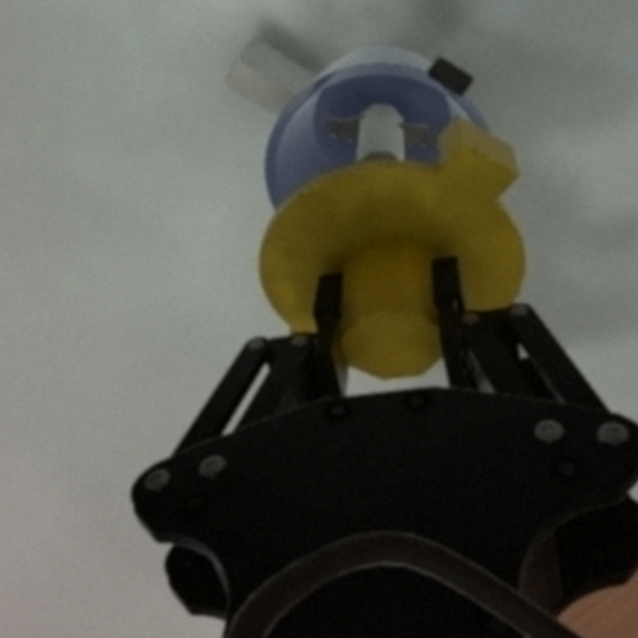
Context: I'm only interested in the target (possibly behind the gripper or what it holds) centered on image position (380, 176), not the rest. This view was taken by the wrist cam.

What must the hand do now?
Swing the grasped component's tail end 12 degrees toward the camera, pivoting on its leading end. Move the grasped component 3.1 mm left and 10.1 mm toward the camera. Then slide it straight on.
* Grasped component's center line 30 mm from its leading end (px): [392, 327]
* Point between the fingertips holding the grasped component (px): [393, 291]
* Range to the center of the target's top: 22.2 cm
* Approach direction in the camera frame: [0.06, -0.44, 0.89]
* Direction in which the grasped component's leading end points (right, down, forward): [0.03, -0.62, 0.78]
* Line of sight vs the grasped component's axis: 42 degrees
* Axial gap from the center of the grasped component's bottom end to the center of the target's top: 20.9 mm
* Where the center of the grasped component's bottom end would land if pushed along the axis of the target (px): [390, 207]
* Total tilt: 12 degrees
